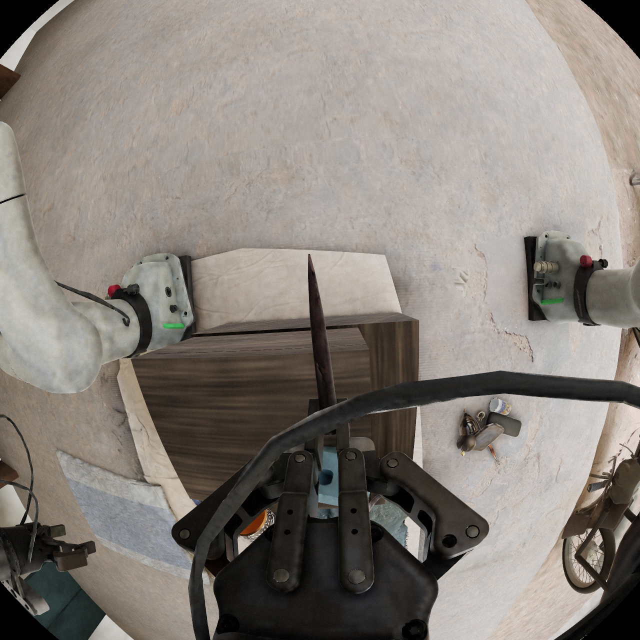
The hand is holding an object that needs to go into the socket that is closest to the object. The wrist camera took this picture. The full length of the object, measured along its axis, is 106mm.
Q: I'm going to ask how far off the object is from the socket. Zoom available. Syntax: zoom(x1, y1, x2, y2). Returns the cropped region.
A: zoom(260, 360, 420, 520)
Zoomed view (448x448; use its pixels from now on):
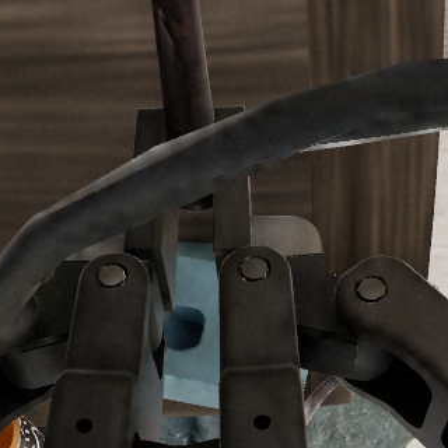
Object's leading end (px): [199, 193]
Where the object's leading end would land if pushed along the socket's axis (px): [215, 327]
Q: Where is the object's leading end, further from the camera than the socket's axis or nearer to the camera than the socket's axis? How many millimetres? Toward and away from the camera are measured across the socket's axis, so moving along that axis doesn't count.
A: 2.1 mm nearer
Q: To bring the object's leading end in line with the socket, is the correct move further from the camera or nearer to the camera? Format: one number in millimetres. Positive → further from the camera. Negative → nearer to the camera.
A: 2.1
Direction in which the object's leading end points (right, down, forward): [0.11, 0.89, 0.44]
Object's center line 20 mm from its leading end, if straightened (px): [193, 141]
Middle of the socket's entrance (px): [180, 326]
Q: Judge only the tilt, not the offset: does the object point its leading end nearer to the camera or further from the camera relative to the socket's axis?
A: Nearer
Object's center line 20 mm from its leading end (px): [191, 129]
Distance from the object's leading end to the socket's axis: 10.3 mm
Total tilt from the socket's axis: 9°
